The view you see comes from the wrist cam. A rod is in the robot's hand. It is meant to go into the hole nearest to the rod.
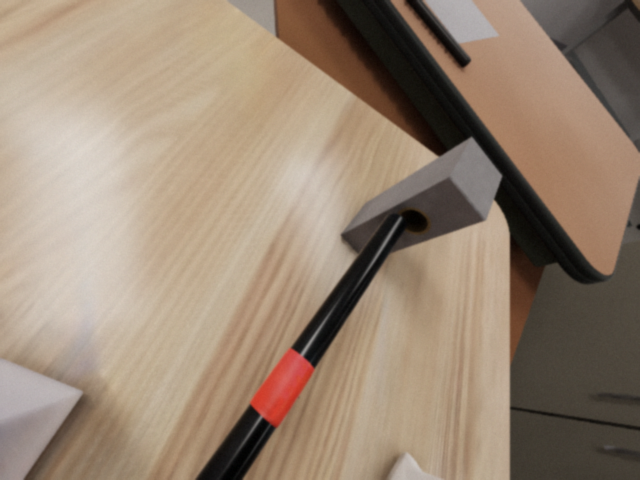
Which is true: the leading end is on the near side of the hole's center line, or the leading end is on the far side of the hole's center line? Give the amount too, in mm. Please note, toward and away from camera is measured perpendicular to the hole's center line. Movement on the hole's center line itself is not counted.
near side, 0.3 mm
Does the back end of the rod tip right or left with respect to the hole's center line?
left
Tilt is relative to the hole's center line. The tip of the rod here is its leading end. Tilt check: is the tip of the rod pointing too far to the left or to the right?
right
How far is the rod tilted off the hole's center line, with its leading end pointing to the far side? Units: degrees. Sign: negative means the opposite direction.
-2.8
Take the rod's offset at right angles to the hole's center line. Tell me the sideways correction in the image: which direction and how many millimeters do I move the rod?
Right, 6.9 mm
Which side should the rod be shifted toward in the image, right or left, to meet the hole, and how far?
Right, 6.9 mm
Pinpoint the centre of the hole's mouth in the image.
(413, 221)
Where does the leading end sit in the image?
(396, 220)
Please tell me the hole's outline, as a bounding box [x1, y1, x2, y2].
[399, 209, 427, 232]
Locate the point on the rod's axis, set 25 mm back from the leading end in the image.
(373, 255)
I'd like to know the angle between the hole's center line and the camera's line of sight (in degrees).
44.0°
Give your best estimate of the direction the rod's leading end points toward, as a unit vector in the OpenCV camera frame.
[0.57, -0.66, 0.49]
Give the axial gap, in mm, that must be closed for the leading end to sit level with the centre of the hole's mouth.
5.5 mm
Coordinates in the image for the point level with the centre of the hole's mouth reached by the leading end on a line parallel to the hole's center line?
(401, 214)
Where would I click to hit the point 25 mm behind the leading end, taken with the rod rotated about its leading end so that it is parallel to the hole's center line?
(375, 254)
